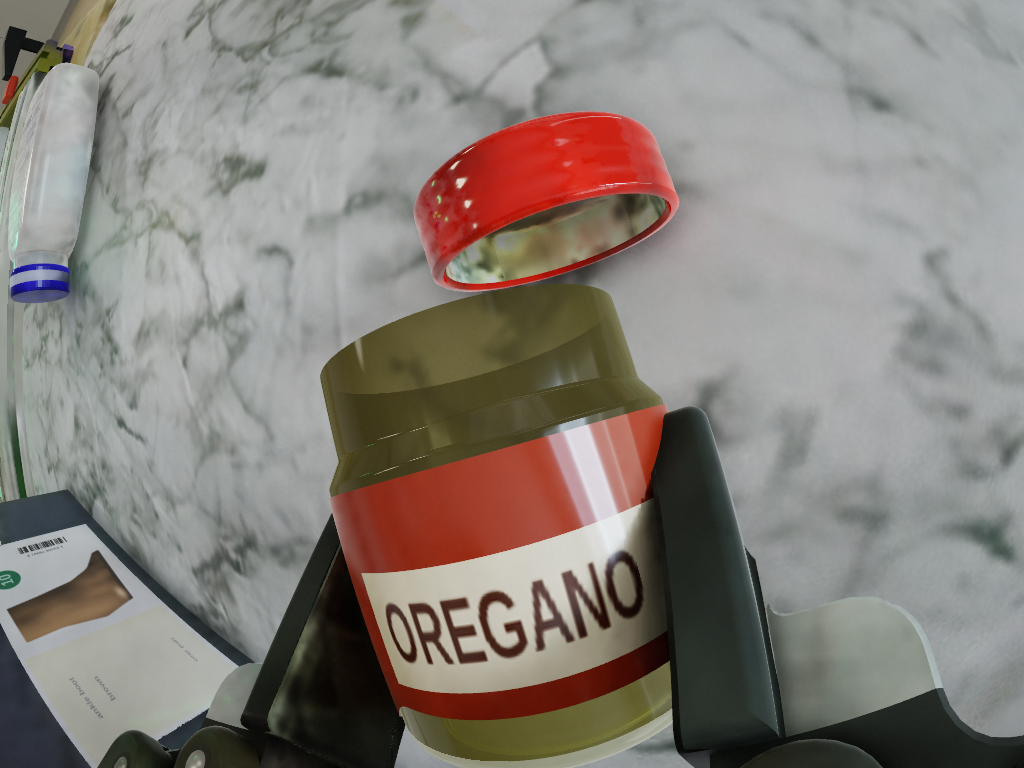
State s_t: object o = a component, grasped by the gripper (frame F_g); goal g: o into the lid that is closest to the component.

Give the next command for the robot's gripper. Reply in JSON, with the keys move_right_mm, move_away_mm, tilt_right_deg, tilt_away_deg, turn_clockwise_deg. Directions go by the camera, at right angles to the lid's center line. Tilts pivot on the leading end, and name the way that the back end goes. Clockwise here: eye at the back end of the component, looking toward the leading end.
{"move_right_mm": 17.4, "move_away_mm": 16.2, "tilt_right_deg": 0, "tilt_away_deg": 7, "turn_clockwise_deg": 0}
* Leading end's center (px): [468, 348]
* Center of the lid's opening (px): [558, 246]
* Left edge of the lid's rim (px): [444, 283]
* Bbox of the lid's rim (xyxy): [443, 192, 671, 289]
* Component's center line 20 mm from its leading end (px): [509, 493]
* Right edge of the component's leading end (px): [611, 304]
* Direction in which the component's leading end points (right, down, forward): [-0.27, -0.95, 0.16]
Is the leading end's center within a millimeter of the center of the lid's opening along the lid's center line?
No
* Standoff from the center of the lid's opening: 14.2 mm
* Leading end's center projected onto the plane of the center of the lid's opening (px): [440, 251]
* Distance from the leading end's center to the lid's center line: 23.8 mm
